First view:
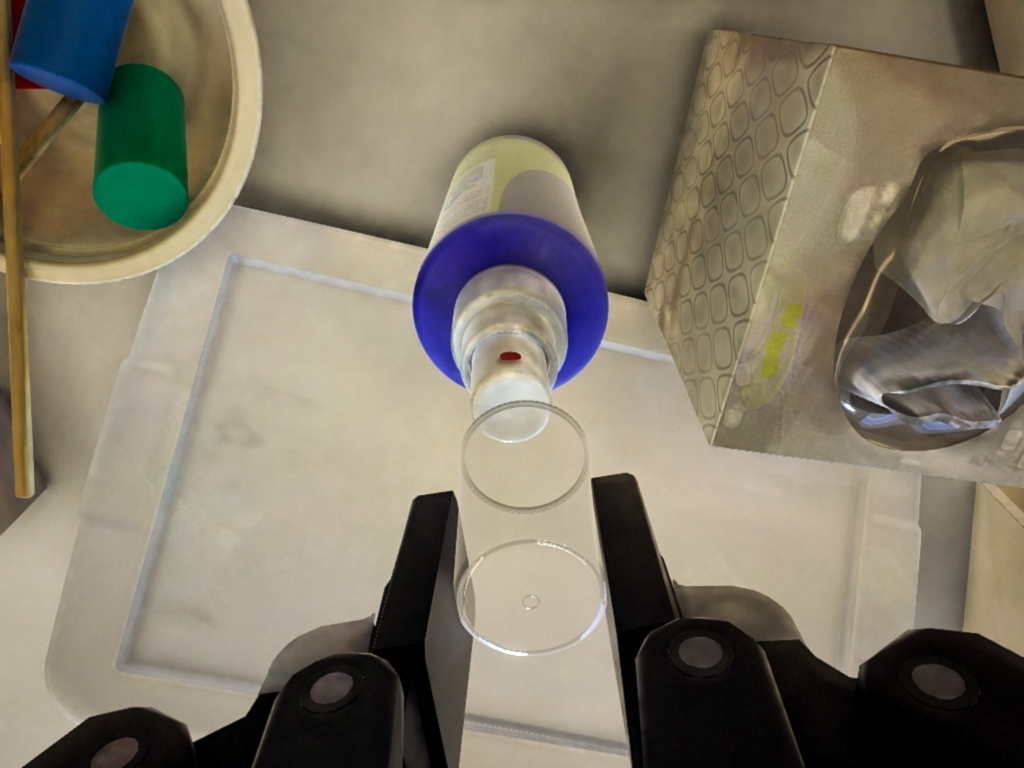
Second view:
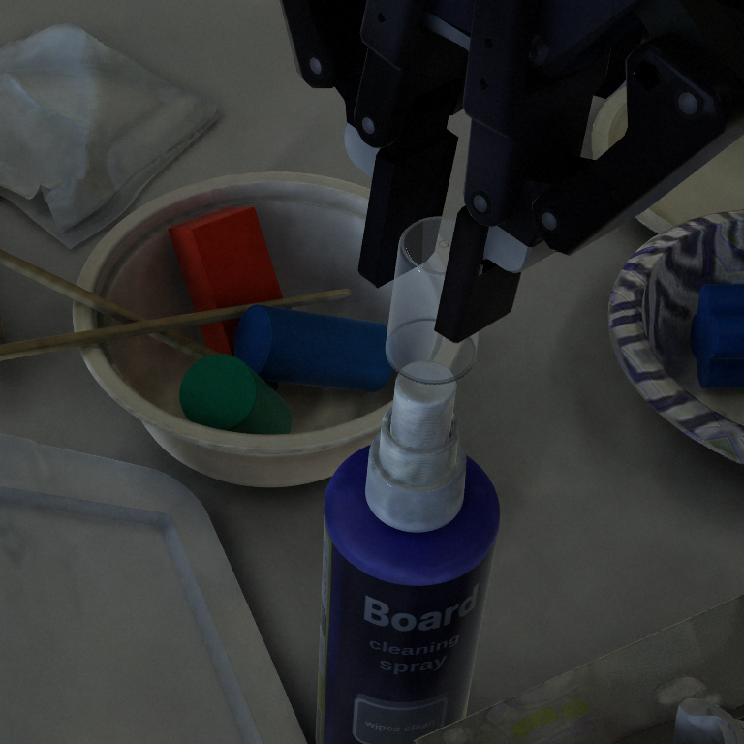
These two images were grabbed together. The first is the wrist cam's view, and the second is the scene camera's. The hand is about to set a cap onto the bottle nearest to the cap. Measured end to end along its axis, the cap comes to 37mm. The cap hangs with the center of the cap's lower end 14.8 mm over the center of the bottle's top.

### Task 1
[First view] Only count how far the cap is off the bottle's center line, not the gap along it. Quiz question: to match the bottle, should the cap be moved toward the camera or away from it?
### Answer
Toward it

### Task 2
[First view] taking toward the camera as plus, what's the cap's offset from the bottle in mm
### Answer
-1.9 mm
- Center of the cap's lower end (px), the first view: (524, 457)
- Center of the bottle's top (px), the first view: (511, 409)
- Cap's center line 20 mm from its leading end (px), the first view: (527, 525)
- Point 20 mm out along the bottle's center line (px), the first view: (510, 464)
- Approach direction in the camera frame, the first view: [0.00, -0.44, 0.90]
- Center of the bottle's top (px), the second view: (426, 381)
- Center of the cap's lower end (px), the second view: (430, 350)
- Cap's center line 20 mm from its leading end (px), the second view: (437, 294)
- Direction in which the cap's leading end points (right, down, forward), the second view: [-0.06, 0.67, 0.74]
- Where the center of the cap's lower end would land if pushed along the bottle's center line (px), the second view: (426, 390)
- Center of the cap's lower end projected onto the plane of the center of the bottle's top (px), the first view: (523, 417)

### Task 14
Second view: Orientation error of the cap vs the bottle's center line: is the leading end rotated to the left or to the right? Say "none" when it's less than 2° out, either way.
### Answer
none
